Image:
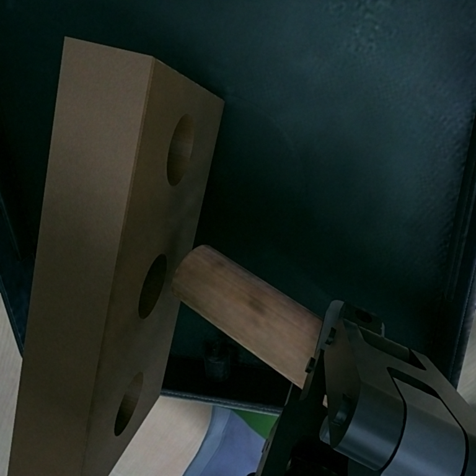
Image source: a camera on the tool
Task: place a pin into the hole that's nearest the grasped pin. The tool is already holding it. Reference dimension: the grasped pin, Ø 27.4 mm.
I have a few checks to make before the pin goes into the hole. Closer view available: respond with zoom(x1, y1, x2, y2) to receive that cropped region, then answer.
zoom(90, 190, 350, 450)
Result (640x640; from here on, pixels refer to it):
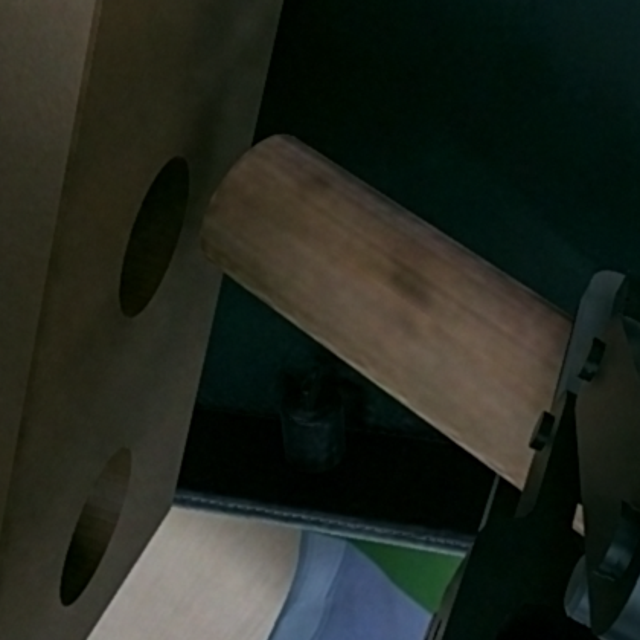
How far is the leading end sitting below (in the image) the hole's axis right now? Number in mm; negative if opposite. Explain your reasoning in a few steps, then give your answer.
Leading end at [247, 195], hole at [156, 236]
Gap along the axis ≈ 11.6 mm
Pushed straight in, it lands at [189, 178]
Its miss has a component of 64.9 px toward the top of the picture
Scale that way ≈ 5.58 px/mm
Offset = 64.9 / 5.58 = 11.6 mm
=> -11.6
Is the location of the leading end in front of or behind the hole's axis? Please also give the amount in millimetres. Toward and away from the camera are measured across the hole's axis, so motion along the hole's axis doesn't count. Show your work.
Leading end at [247, 195], hole at [156, 236]
Gap along the axis ≈ 11.6 mm
Pushed straight in, it lands at [189, 178]
Its miss has a component of 13.7 px away from the viewer
Scale that way ≈ 1.52 px/mm
Offset = 13.7 / 1.52 = 9.0 mm
=> 9.0 mm behind
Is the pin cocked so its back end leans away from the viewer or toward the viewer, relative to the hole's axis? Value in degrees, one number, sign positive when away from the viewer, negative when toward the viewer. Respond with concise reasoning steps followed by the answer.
If it were straight, the pin would be seen about 78° from end-on
It's seen about 66° from end-on
Its back end leans 78 - 66 = 12° toward the viewer, so its leading end points away from the viewer
=> -12
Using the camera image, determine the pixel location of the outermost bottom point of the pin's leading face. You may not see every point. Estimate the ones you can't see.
[207, 258]
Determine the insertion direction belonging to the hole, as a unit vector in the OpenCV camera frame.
[-0.96, -0.27, 0.12]
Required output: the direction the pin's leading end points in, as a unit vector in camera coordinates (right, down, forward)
[-0.79, -0.49, 0.36]
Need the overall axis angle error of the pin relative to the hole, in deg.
21
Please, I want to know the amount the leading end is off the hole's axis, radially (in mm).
14.7
